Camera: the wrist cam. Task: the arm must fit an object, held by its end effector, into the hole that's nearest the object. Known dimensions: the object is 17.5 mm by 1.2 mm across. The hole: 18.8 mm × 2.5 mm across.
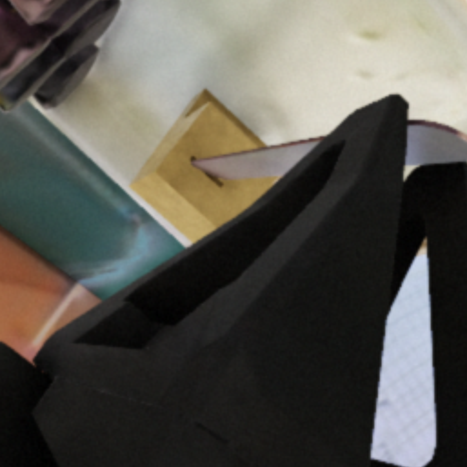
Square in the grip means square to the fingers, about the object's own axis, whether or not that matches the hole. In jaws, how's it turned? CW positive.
-17°
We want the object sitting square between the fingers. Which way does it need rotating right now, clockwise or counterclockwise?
It needs rotating clockwise, by 17°.
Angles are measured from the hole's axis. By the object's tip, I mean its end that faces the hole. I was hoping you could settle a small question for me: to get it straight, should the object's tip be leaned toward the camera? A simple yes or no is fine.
Yes
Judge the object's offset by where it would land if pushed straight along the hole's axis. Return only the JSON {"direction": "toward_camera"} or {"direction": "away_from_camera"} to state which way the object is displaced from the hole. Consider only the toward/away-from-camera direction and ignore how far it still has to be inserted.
{"direction": "toward_camera"}
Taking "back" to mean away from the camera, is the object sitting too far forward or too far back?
too far forward
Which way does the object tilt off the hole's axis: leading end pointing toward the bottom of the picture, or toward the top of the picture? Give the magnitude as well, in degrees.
6° up
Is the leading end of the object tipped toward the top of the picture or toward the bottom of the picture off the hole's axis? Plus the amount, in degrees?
6° up
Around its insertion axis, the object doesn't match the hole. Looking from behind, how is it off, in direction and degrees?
Counter-clockwise by 18°
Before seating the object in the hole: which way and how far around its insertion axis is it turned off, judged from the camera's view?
counterclockwise 18°
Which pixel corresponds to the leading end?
(205, 171)
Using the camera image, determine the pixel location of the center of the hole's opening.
(206, 171)
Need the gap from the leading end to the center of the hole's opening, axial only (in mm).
8.3
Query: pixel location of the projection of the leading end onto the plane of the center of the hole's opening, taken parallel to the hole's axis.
(196, 175)
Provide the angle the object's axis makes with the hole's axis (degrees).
12
